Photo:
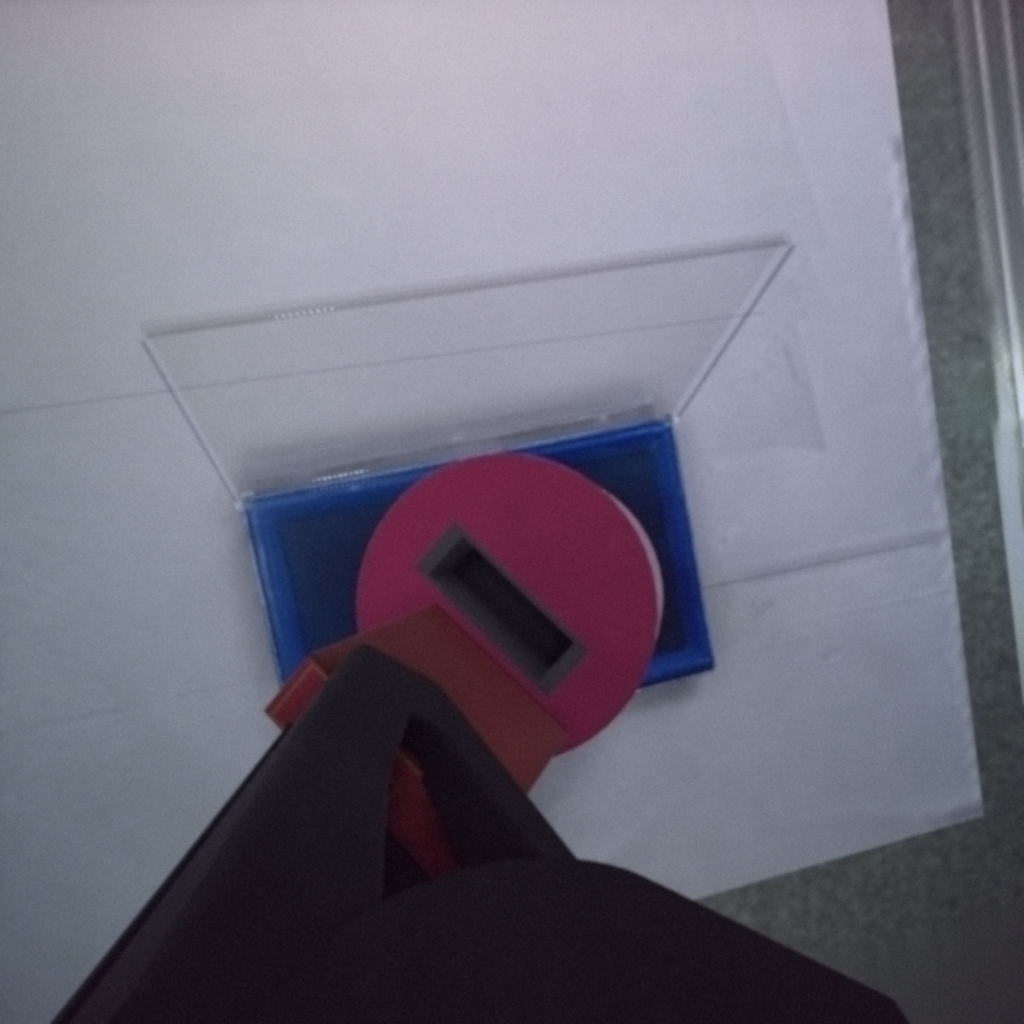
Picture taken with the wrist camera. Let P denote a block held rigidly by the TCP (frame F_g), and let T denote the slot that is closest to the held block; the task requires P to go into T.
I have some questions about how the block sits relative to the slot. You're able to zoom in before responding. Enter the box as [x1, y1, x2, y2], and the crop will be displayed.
[270, 470, 710, 910]
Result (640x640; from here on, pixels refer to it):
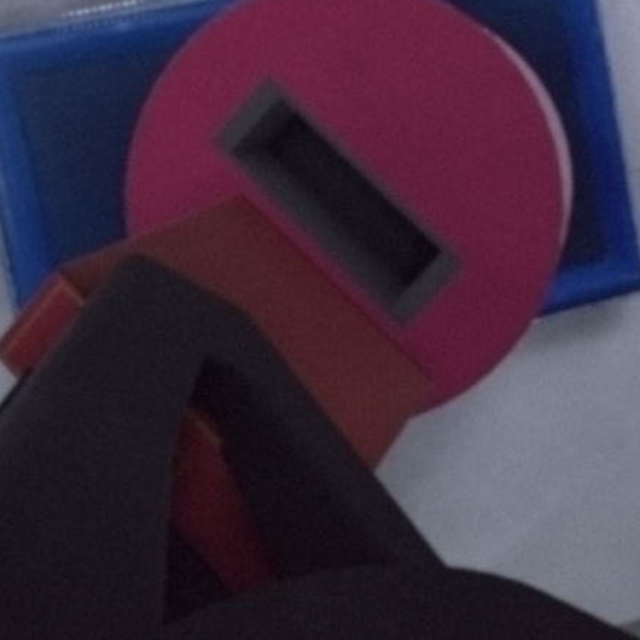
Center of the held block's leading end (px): [311, 313]
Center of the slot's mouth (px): [334, 199]
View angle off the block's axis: 23°
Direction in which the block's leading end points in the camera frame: [0.28, -0.04, 0.96]
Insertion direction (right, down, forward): [0.22, 0.04, 0.98]
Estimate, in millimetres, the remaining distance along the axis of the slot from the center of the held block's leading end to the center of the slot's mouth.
Hard to tell when looking along the axis: roughly 15 to 33 mm. A look from the side would settle it.
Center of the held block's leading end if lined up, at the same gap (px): [281, 218]
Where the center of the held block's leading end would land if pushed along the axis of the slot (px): [359, 279]
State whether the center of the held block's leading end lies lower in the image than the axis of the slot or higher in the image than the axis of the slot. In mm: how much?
Lower, 11.3 mm
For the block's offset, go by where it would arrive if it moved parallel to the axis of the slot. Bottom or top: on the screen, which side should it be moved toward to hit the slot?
top
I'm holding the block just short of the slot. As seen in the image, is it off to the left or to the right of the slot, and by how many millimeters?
To the right, 3.8 mm
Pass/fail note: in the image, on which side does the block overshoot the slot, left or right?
Right
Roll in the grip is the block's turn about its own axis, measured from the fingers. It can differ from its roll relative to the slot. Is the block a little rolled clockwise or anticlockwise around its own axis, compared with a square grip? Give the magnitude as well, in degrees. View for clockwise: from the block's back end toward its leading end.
Anticlockwise, 1°
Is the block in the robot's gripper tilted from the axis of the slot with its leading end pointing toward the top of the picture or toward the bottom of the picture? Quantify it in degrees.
Up, 4°
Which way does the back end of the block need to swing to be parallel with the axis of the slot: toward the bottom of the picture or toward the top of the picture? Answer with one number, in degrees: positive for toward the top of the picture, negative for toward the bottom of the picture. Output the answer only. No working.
4
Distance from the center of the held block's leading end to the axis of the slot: 11.9 mm
